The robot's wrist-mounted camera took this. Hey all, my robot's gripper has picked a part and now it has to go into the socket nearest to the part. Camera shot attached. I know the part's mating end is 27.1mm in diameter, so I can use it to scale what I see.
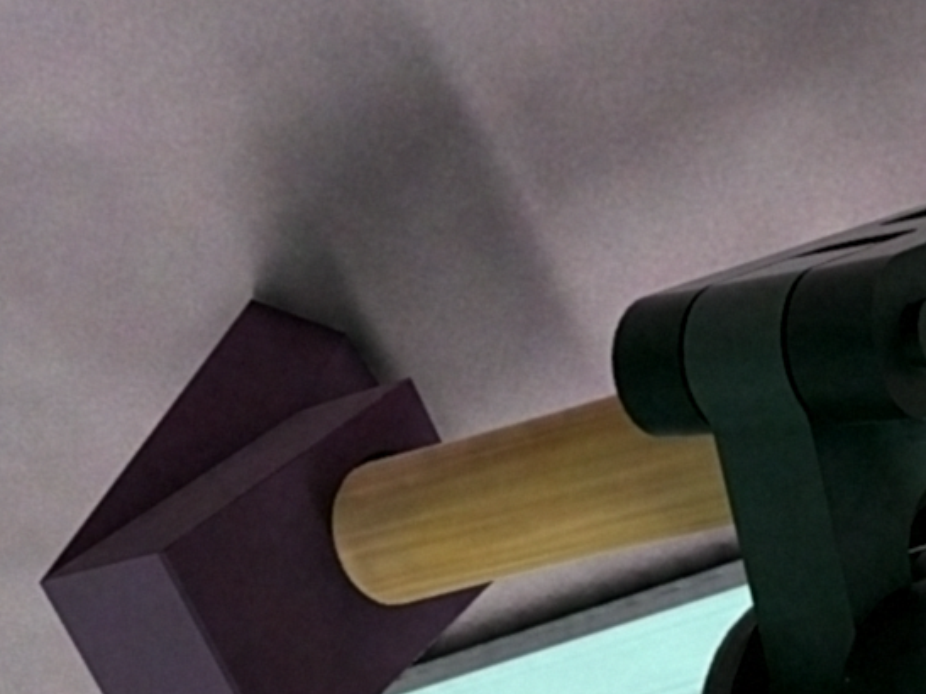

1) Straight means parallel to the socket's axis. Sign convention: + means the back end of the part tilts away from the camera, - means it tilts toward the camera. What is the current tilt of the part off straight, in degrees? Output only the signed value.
+3.7
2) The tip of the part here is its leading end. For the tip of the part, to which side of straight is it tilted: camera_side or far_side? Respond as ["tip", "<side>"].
["tip", "camera_side"]
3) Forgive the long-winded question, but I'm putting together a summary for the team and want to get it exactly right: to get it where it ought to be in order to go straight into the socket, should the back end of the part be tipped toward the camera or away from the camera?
Toward
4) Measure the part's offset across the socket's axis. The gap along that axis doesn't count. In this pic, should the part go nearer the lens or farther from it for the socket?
Farther
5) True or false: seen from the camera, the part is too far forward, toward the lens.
True
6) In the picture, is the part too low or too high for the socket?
It's too low in the picture.
